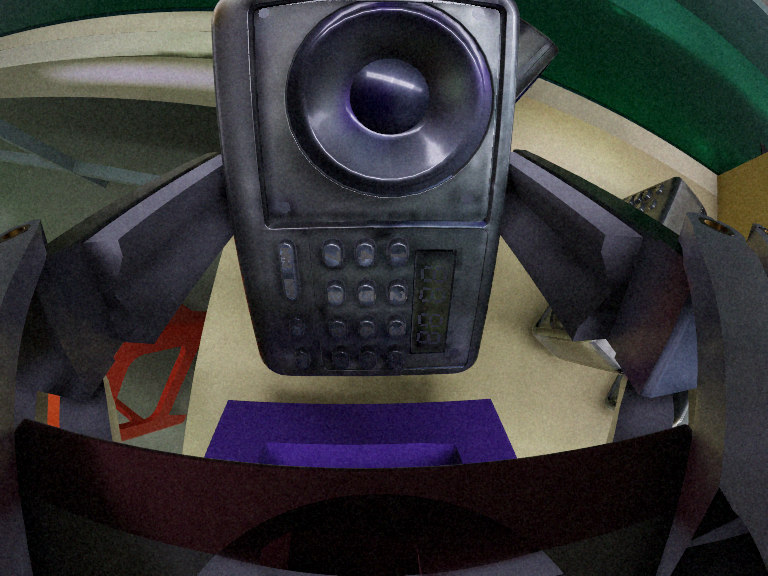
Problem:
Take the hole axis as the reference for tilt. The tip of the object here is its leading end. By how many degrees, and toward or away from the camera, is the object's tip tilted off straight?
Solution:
9 degrees, away from the camera.
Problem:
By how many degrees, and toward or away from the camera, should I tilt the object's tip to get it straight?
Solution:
9 degrees, toward the camera.
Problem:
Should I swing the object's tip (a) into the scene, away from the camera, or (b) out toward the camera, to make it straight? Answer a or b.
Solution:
b
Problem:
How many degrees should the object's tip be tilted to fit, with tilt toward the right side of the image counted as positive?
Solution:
-2°
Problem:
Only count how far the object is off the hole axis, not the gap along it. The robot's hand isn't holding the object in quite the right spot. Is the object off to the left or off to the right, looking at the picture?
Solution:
It's off to the right.
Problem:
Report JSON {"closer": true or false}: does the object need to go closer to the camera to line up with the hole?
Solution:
{"closer": true}
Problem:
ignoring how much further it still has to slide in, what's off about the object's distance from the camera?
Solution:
it's too far
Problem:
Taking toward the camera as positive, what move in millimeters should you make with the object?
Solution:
28.9 mm
